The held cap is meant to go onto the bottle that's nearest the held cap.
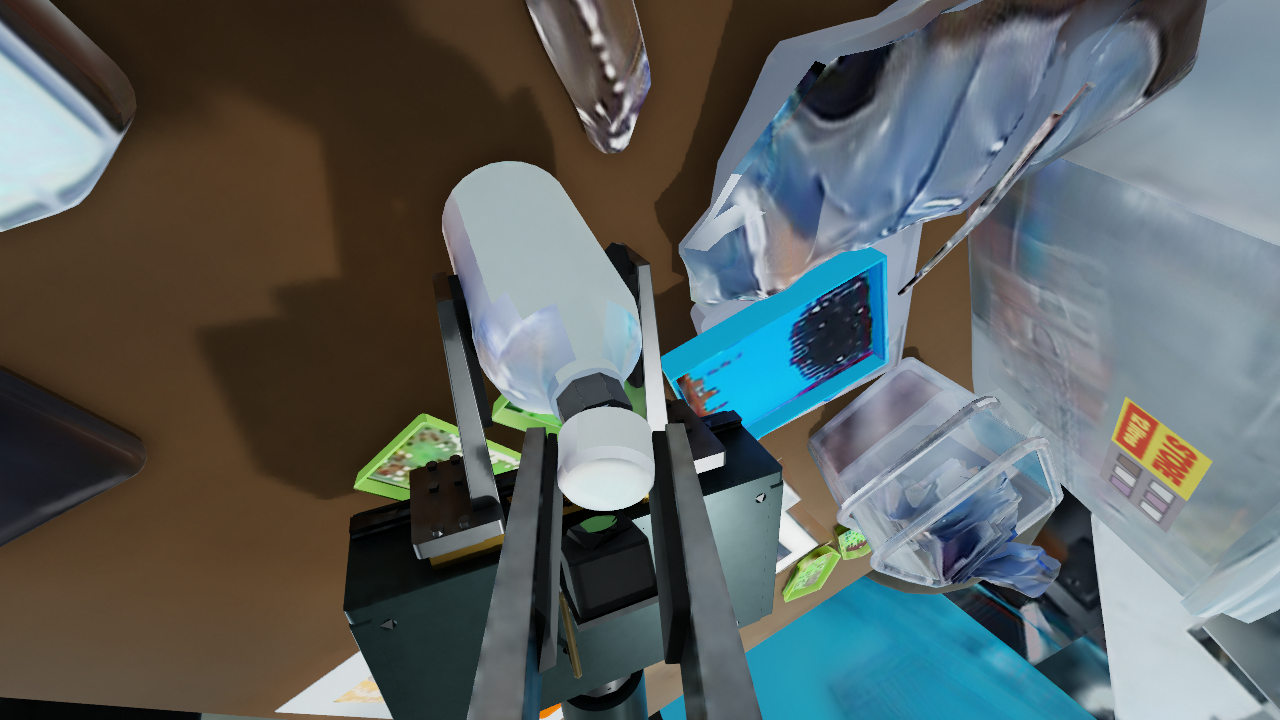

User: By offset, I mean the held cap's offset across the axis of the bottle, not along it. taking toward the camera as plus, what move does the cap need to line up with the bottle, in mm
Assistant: +1.1 mm

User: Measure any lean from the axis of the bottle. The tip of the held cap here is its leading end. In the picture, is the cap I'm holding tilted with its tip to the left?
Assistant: No

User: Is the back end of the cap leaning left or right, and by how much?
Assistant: Left, 17°

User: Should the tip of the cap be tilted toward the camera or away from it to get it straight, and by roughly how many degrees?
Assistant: Toward the camera, 6°
